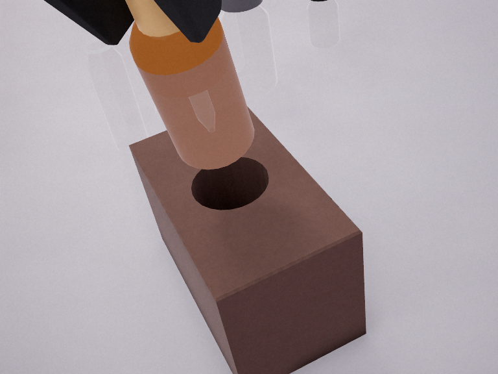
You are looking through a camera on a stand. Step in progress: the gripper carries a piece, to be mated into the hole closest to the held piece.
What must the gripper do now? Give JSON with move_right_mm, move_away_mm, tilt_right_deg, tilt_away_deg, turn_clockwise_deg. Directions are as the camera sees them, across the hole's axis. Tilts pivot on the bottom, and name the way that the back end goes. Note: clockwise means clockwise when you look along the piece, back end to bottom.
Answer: {"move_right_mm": 1.3, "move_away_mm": -1.1, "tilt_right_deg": 6, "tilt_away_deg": 8, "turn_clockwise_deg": 0}
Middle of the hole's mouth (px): (229, 182)
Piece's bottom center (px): (216, 140)
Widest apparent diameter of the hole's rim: 79 px
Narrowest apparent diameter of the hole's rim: 51 px
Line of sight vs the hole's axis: 49°
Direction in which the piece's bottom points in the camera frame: [0.22, 0.61, 0.76]
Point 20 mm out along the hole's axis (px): (220, 139)
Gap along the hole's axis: 19 mm
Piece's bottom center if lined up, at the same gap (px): (220, 141)
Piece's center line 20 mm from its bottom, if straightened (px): (205, 92)
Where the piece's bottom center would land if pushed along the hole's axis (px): (225, 181)
